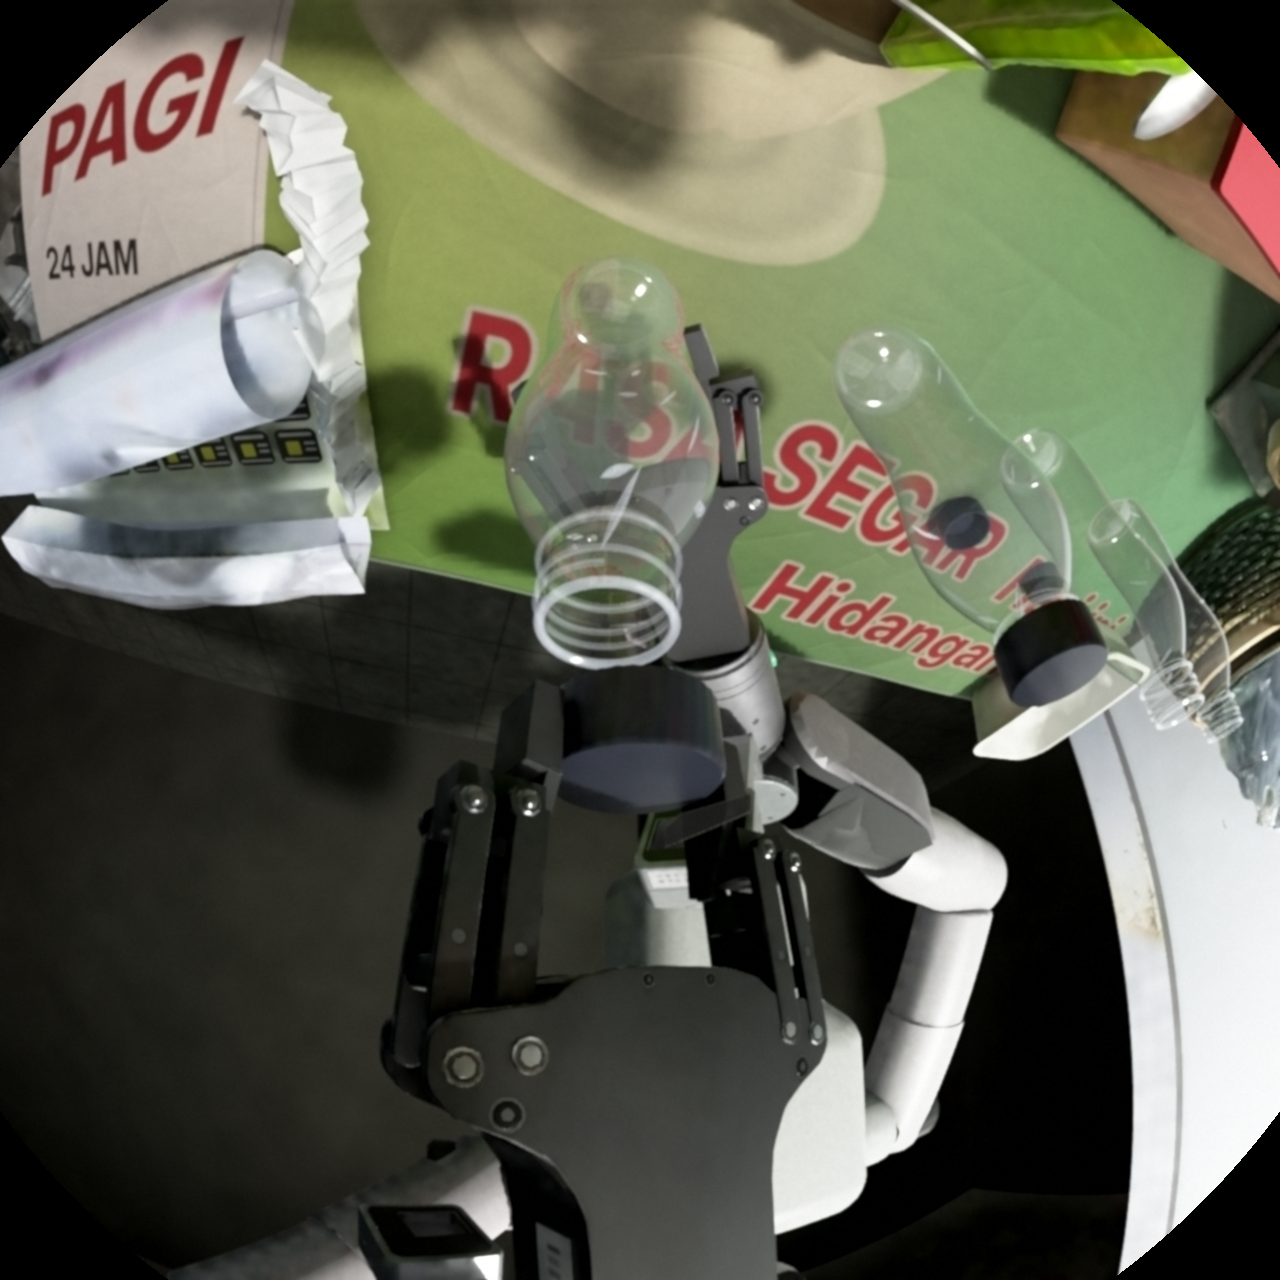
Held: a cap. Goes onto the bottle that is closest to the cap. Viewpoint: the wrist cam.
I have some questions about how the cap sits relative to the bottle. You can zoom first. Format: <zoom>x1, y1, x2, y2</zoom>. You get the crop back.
<zoom>460, 480, 770, 790</zoom>
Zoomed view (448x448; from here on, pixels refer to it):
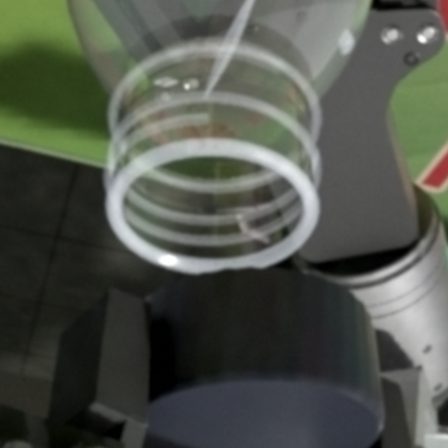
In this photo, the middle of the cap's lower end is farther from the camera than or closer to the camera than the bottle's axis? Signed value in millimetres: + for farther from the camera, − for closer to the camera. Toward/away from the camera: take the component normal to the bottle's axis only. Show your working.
Leading end at (250, 339), bottle at (211, 219)
Gap along the axis ≈ 13.0 mm
Pushed straight on, it lands at (249, 272)
Its miss has a component of 53.1 px farther from the camera
Scale that way ≈ 3.5 px/mm
Offset = 53.1 / 3.5 = 15.2 mm
So: 15.2
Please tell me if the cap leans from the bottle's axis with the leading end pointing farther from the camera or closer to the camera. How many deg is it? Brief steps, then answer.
Leading end at (250, 339)
10 mm back along its center line: (251, 393)
If it were straight, that would be at (250, 395)
The difference has a component of 1.2 px closer to the camera
At about 2.62 px/mm, that's 1.2 / 2.62 = 0.5 mm
Its tail end leans asin(0.5 / 10) = 3° that way, so its leading end points farther from the camera
So: 3° farther
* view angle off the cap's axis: 59°
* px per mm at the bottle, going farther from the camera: 3.9
